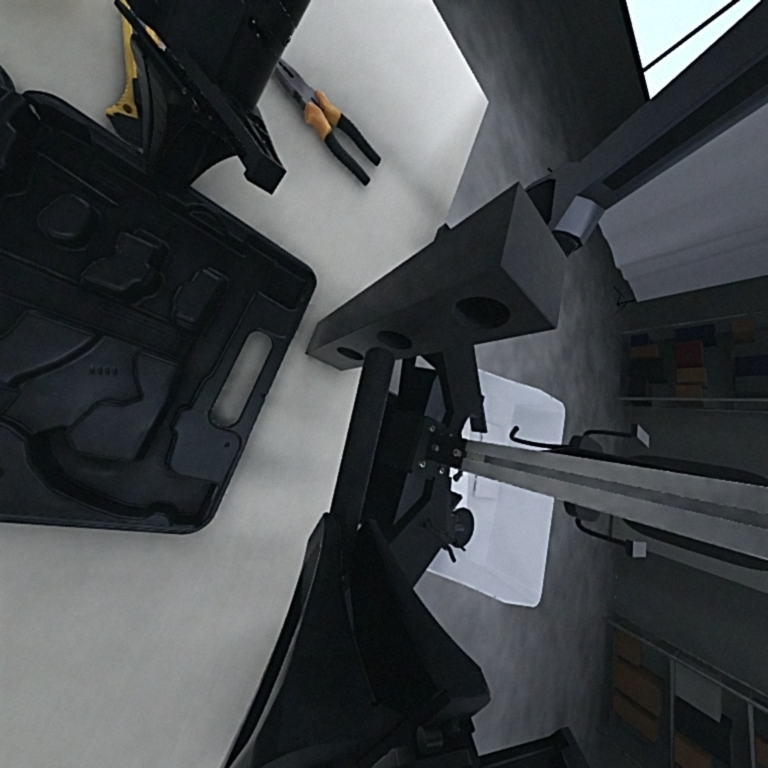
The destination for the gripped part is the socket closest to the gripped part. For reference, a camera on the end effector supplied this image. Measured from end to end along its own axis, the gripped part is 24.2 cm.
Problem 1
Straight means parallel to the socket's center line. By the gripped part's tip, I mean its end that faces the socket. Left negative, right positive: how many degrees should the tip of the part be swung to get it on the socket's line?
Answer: 5°
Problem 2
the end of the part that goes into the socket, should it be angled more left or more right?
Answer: right
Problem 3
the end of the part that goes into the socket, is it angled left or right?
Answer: left
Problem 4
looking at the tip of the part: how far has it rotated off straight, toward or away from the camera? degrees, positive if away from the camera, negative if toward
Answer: +14°
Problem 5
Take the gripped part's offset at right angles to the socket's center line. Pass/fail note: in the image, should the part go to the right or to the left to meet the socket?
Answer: To the right
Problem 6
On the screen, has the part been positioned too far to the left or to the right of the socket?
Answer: It has been positioned too far to the left.
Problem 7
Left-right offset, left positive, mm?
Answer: 6.2 mm
